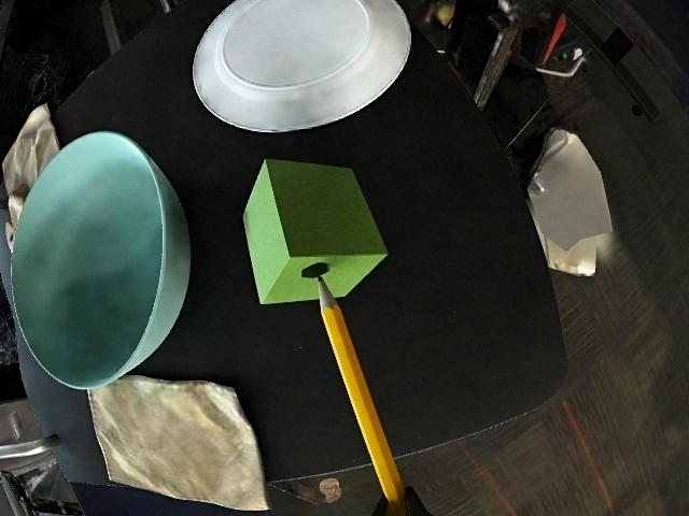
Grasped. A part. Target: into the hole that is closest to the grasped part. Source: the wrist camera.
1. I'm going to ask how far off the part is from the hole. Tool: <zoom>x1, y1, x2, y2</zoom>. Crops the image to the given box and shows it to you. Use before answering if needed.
<zoom>260, 230, 370, 340</zoom>
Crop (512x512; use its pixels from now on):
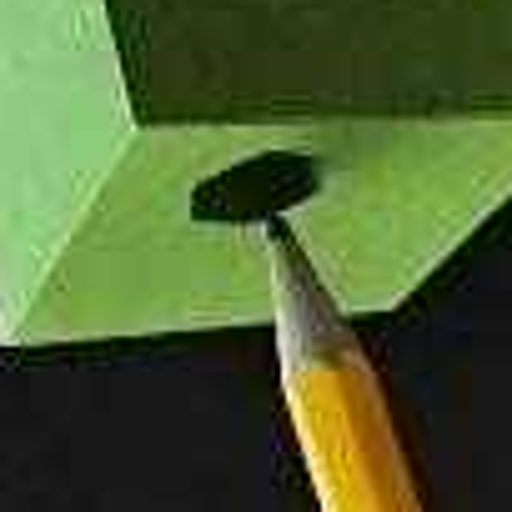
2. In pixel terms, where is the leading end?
(274, 216)
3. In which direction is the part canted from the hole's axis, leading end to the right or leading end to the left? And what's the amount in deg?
Left, 1 degree
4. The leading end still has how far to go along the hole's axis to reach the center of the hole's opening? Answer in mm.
4 mm
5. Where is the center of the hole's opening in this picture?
(259, 189)
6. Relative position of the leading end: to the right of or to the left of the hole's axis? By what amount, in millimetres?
Right, 1 mm
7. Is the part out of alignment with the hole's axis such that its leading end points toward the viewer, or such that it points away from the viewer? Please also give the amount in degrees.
Toward, 6 degrees
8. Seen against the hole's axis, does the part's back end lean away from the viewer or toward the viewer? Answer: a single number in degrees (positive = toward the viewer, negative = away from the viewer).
-6
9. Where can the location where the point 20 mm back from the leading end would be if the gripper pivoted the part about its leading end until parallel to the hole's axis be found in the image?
(341, 429)
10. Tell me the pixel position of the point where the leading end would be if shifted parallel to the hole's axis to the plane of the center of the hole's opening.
(261, 175)
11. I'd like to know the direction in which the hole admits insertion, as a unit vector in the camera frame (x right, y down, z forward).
[-0.30, -0.85, 0.43]
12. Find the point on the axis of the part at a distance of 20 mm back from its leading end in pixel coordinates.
(345, 433)
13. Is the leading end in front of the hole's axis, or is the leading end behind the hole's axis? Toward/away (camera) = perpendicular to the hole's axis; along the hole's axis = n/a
In front
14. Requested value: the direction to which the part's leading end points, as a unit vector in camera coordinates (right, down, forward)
[-0.32, -0.89, 0.34]
